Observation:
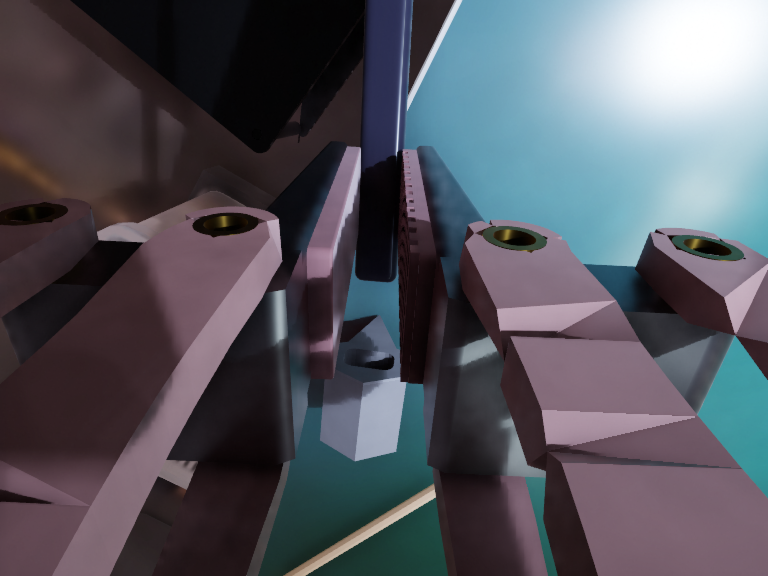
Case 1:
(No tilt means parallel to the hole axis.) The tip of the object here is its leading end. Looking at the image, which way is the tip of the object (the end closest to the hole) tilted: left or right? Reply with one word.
right
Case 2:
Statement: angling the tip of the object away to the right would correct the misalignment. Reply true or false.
false
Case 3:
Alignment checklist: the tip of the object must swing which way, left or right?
left
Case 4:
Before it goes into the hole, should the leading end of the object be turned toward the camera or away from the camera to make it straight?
away
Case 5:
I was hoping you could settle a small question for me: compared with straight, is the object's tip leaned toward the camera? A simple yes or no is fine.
Yes
